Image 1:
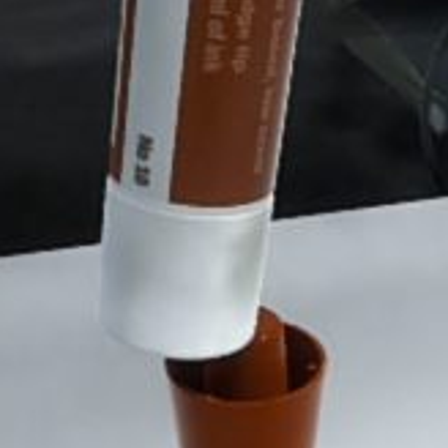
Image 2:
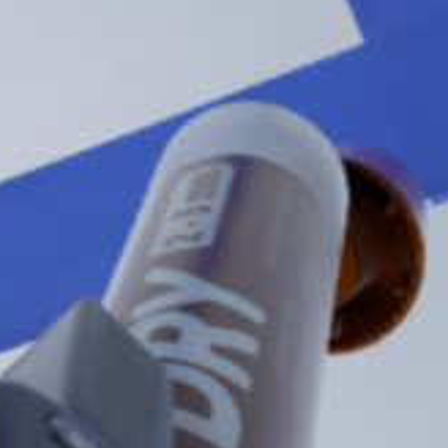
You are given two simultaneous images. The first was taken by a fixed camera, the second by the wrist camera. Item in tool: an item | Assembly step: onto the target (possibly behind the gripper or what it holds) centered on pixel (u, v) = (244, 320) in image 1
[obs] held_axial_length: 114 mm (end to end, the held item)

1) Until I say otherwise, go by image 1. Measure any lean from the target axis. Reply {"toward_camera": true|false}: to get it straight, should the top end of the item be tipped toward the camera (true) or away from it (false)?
{"toward_camera": true}
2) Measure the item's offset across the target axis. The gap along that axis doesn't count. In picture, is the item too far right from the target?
No
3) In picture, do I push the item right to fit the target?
Yes
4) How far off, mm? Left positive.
8 mm
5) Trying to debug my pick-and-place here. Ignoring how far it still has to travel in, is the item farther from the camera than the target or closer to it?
Closer
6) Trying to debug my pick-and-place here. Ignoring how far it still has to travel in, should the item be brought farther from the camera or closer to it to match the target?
Farther
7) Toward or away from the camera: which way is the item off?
Toward the camera
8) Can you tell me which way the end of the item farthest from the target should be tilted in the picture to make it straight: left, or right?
Left
